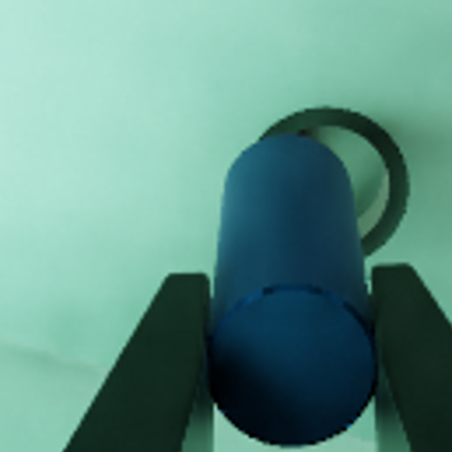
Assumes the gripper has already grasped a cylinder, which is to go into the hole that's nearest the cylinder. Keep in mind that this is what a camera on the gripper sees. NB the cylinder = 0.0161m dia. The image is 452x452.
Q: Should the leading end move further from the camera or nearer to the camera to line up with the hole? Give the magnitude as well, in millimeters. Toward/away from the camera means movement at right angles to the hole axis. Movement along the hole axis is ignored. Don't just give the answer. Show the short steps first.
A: Leading end at (287, 195), hole at (324, 188)
Gap along the axis ≈ 11.9 mm
Pushed straight in, it lands at (285, 166)
Its miss has a component of 26.9 px nearer to the camera
Scale that way ≈ 7.31 px/mm
Offset = 26.9 / 7.31 = 3.7 mm
So: further, 3.7 mm

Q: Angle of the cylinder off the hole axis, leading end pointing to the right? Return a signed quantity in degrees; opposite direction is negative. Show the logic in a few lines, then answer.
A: Leading end at (287, 195)
30 mm back along its center line: (290, 288)
If it were straight, that would be at (295, 286)
The difference has a component of 5.6 px to the left
At about 9.56 px/mm, that's 5.6 / 9.56 = 0.6 mm
Its tail end leans asin(0.6 / 30) = 1° that way, so its leading end points to the right
So: +1

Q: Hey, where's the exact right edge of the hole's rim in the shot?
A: (389, 180)

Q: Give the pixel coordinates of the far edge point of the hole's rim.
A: (332, 250)

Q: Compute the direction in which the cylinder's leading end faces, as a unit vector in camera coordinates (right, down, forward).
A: [-0.01, -0.16, 0.99]

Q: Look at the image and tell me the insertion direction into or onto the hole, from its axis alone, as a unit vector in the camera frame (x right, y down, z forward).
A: [-0.03, -0.15, 0.99]
